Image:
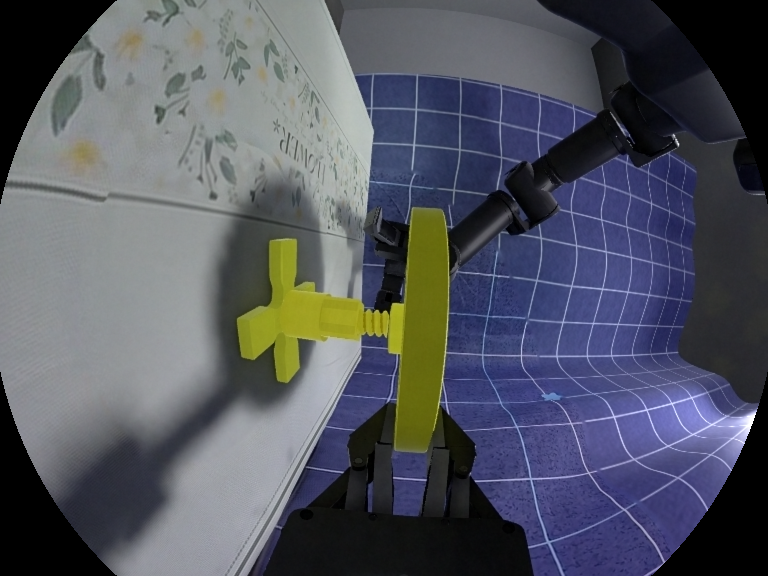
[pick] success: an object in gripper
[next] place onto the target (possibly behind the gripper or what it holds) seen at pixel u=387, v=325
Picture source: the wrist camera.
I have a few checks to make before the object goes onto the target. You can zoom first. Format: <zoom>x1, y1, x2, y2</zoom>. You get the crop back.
<zoom>350, 270, 450, 370</zoom>
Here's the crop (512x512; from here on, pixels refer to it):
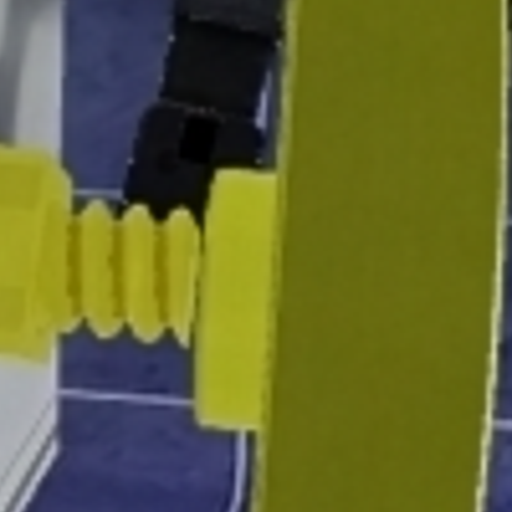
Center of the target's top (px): (192, 284)
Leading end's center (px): (208, 297)
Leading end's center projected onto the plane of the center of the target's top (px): (191, 295)
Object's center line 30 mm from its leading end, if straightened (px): (395, 314)
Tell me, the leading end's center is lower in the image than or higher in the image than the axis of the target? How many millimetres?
Lower, 1.8 mm
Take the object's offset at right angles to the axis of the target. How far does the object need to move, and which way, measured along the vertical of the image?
1.8 mm toward the top
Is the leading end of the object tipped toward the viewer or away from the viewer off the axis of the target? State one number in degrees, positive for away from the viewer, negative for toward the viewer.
1
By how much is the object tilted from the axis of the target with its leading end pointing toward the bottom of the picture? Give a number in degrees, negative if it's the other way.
1
